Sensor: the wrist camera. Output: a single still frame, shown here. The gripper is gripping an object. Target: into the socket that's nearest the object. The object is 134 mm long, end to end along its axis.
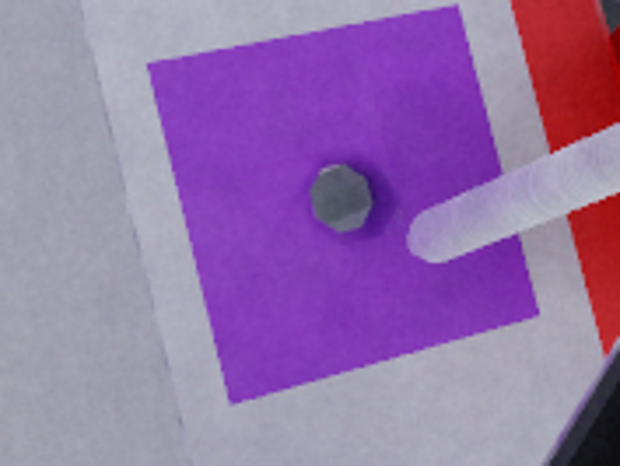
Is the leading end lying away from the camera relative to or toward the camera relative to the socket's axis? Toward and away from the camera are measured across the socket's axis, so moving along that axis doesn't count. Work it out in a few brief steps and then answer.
Leading end at [420, 242], socket at [349, 194]
Gap along the axis ≈ 18.6 mm
Pushed straight in, it lands at [343, 271]
Its miss has a component of 35.1 px toward the camera
Scale that way ≈ 9.49 px/mm
Offset = 35.1 / 9.49 = 3.7 mm
So: toward

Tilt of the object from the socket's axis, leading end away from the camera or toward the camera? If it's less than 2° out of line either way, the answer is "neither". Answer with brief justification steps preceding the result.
If it were straight, the object would be seen about 25° from end-on
It's seen about 22° from end-on
Its back end leans 25 - 22 = 3° toward the camera, so its leading end points away from the camera
So: away
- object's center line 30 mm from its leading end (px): [547, 188]
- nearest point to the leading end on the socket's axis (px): [426, 160]
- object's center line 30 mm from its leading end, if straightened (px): [567, 186]
